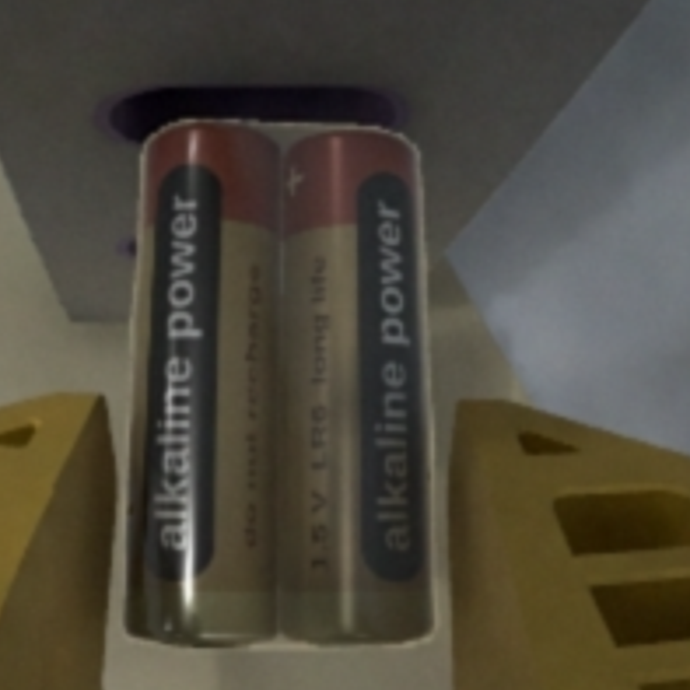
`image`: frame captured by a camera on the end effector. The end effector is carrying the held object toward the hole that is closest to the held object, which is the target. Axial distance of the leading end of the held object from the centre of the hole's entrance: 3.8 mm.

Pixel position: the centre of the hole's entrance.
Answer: [253, 119]
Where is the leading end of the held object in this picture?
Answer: [284, 138]
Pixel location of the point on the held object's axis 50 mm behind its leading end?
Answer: [281, 641]
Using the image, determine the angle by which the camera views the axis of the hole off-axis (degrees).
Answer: 66.9°
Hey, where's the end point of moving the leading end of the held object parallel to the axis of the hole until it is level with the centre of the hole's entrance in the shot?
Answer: [282, 105]
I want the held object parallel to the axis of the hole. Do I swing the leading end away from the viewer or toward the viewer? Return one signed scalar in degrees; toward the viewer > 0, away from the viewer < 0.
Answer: +1.0
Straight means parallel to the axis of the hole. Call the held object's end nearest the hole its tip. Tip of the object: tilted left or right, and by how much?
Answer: Right by 3.3°
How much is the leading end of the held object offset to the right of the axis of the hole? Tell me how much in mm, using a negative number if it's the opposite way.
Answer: +3.1
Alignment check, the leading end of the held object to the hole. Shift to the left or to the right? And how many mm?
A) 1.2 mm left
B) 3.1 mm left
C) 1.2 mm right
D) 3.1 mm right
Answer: B
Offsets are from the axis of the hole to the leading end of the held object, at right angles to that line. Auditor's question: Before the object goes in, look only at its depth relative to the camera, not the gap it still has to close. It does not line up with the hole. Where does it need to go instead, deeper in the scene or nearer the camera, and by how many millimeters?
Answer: Deeper in the scene, 3.5 mm
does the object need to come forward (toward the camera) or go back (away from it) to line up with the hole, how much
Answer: back, 3.5 mm
